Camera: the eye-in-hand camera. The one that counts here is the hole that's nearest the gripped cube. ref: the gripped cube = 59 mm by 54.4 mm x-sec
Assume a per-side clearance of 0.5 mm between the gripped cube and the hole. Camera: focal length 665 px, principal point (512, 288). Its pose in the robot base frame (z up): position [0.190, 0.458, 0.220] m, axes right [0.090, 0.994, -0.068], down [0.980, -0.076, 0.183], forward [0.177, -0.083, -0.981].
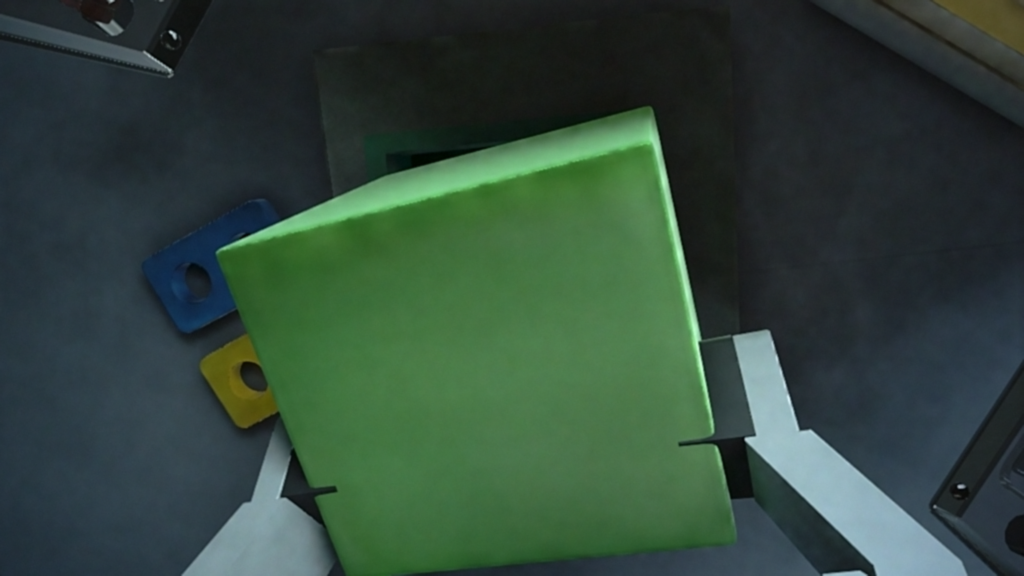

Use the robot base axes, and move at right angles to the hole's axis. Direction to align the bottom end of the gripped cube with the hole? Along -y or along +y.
-y

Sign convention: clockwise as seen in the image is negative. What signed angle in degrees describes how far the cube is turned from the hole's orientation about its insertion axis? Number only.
9

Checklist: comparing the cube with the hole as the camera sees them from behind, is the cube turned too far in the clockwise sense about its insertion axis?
No

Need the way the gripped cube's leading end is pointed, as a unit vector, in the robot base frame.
[-0.13, 0.14, -0.98]

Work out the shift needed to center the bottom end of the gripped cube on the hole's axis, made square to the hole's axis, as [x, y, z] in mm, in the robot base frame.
[-0.1, -5.8, 0.0]

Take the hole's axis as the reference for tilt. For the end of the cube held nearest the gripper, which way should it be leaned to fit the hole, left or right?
right

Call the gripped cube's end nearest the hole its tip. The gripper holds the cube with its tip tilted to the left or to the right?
The tip is tilted to the right.

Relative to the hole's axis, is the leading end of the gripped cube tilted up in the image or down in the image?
up

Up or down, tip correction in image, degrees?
Down 8°

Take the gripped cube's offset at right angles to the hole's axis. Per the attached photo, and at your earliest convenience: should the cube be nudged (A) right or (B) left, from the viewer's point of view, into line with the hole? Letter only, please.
B

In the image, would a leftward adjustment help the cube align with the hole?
Yes
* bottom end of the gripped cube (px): (542, 265)
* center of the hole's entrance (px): (520, 257)
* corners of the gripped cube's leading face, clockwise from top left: (382, 176), (651, 104), (704, 355), (453, 396)
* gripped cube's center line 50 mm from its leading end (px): (491, 362)
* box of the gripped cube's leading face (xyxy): [382, 104, 704, 396]
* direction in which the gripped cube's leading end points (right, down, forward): [0.19, -0.32, 0.93]
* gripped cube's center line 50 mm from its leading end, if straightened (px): (534, 317)
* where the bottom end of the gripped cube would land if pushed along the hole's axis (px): (544, 255)
